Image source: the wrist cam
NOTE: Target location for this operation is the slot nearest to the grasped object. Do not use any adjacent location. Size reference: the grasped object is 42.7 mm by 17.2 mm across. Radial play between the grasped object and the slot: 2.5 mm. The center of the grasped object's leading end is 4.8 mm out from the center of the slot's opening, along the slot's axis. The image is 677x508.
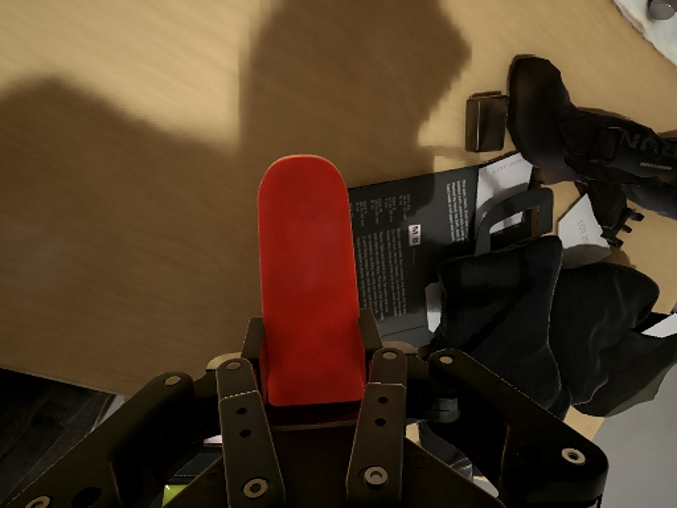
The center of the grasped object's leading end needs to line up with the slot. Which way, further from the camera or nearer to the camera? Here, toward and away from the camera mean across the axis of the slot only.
Nearer

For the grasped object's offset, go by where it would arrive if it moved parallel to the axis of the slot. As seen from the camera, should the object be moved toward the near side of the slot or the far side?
near

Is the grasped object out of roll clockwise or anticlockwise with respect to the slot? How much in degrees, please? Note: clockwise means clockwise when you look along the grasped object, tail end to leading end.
Clockwise, 18°

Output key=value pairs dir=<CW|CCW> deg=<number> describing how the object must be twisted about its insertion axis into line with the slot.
dir=CCW deg=18

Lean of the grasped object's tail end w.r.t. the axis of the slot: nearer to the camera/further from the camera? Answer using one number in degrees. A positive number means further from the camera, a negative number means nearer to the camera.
0
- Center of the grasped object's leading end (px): (316, 392)
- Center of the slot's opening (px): (317, 405)
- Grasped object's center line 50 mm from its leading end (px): (310, 291)
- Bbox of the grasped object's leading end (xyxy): [269, 378, 363, 406]
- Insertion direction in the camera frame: [0.03, 0.95, 0.31]
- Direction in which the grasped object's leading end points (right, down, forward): [0.04, 0.95, 0.32]
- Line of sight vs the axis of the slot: 53°
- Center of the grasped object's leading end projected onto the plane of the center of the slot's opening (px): (317, 401)
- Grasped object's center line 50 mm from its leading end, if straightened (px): (310, 291)
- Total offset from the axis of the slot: 3 mm
